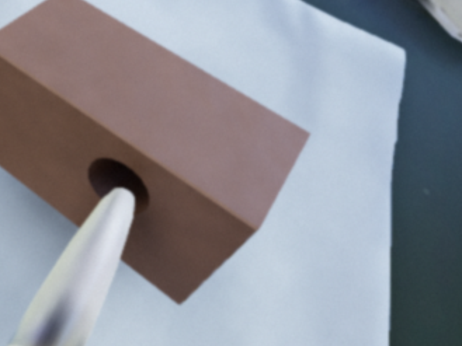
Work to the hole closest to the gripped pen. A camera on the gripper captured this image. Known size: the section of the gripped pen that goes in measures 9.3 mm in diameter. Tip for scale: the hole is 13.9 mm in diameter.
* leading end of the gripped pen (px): (124, 194)
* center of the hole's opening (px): (117, 186)
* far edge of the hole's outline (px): (104, 202)
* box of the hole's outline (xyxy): [87, 158, 149, 214]
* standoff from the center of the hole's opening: 3 mm
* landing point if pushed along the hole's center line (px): (133, 183)
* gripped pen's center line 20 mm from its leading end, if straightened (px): (61, 269)
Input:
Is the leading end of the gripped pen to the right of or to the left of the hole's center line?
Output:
right
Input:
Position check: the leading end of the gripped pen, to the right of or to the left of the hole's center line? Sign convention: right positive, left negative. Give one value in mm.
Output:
2
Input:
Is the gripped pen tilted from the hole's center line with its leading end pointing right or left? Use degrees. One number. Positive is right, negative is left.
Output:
-9.4
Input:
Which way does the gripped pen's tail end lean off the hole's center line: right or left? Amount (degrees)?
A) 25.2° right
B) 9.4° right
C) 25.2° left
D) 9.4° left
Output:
B
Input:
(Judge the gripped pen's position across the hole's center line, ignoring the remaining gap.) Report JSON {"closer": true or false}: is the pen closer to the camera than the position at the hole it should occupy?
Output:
{"closer": true}
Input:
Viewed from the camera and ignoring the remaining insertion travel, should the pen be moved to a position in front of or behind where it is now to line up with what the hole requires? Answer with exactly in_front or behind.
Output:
behind
